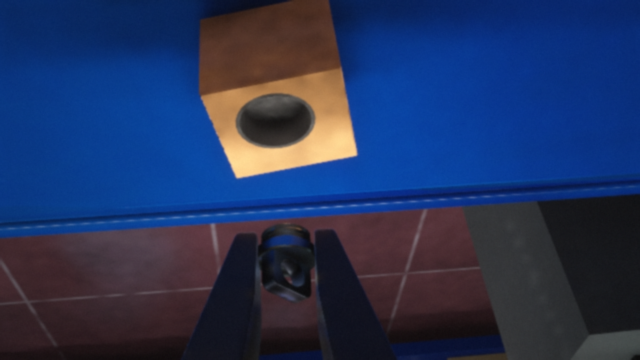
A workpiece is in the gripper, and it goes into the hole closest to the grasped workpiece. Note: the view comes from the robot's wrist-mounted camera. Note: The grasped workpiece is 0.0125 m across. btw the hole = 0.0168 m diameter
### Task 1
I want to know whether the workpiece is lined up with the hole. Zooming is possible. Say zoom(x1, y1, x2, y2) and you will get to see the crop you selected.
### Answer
zoom(110, 0, 450, 340)
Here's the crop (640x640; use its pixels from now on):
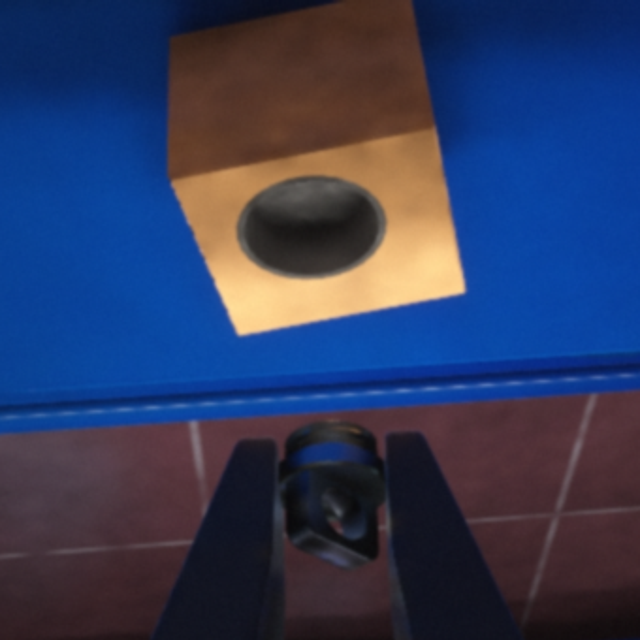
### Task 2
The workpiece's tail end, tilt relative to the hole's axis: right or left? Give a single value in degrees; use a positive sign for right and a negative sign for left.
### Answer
-3
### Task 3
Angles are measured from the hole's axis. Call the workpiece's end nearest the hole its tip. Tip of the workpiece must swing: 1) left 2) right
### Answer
1
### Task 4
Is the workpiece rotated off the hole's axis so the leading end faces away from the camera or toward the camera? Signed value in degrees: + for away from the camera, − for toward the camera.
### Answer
0
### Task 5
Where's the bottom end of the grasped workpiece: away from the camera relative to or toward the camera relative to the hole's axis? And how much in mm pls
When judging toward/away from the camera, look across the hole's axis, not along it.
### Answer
away, 1.9 mm
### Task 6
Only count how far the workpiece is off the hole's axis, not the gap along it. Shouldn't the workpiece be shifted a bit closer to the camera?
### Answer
Yes
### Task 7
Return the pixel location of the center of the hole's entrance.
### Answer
[312, 230]
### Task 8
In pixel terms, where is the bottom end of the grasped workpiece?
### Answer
[331, 444]
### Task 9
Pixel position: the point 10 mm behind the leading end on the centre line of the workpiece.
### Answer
[332, 524]
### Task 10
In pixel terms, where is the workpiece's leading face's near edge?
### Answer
[328, 418]
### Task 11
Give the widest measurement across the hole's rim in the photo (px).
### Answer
135 px
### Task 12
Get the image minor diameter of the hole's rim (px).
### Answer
93 px
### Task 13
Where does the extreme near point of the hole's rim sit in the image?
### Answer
[307, 181]
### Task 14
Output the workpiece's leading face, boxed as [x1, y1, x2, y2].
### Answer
[284, 418, 377, 468]
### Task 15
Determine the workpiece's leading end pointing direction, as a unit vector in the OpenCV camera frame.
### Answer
[-0.05, -0.79, 0.61]
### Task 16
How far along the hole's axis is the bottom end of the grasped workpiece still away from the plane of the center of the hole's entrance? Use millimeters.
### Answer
30.6 mm
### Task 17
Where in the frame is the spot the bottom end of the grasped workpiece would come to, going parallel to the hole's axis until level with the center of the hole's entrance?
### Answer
[312, 240]
